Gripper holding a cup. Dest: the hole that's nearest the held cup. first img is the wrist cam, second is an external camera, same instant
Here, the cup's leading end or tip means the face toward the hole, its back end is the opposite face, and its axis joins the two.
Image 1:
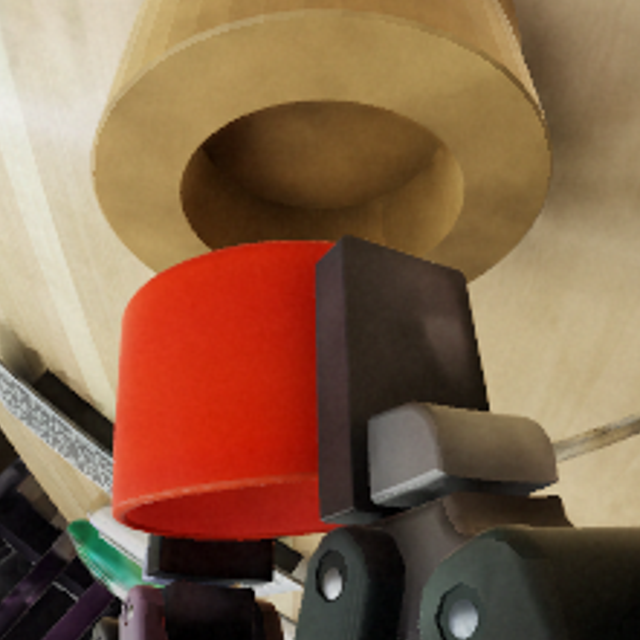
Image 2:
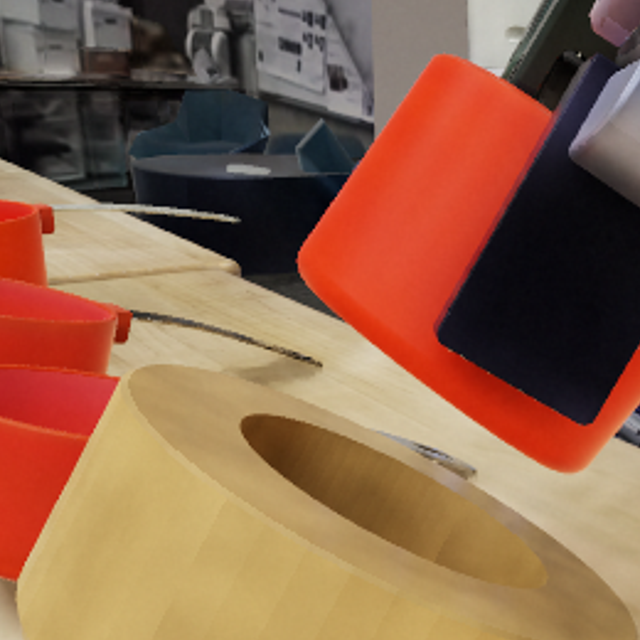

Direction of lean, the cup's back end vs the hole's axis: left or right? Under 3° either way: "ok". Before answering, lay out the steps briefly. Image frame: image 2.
Leading end at (435, 376)
10 mm back along its center line: (477, 322)
If it were straight, that would be at (468, 316)
The difference has a component of 10.5 px right
At about 7.0 px/mm, that's 10.5 / 7.0 = 1.5 mm
Its back end leans asin(1.5 / 10) = 9° that way, so its leading end points left
Final answer: right
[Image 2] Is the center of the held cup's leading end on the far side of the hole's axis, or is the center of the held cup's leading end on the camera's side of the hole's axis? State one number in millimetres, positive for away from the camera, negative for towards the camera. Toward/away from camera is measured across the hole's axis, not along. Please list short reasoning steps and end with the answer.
Image 2: leading end at (435, 376), hole at (400, 497)
Image 1: leading end at (271, 312), hole at (322, 206)
Let g be the gap along the axis, d the offset away from image 2's camera, and s the offset to the right in image 2
s ≈ -4.1 mm
In image 2 it looks 17.8 mm out along the axis: 0.98 g + 0.22 d = 17.8
In image 1 it looks 18.1 mm out along the axis: 0.77 g - 0.49 d + 0.41 s = 18.1
Solving: g = 20.1 mm, d = -8.7 mm
Final answer: -8.7
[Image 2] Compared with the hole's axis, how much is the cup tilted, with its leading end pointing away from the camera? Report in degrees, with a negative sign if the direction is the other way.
-1
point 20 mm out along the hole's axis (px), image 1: (322, 299)
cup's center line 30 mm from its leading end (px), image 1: (290, 482)
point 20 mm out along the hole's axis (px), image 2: (461, 386)
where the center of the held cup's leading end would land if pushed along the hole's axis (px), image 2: (369, 496)
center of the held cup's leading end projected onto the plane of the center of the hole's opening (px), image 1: (276, 220)
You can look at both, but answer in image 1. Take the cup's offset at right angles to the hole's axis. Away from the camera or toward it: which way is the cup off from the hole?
away
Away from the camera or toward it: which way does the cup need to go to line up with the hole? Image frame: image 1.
toward
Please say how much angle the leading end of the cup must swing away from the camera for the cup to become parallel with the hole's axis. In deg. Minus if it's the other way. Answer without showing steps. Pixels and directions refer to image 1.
+4
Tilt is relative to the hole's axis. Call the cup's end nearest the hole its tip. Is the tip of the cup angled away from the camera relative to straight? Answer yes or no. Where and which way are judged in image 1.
no
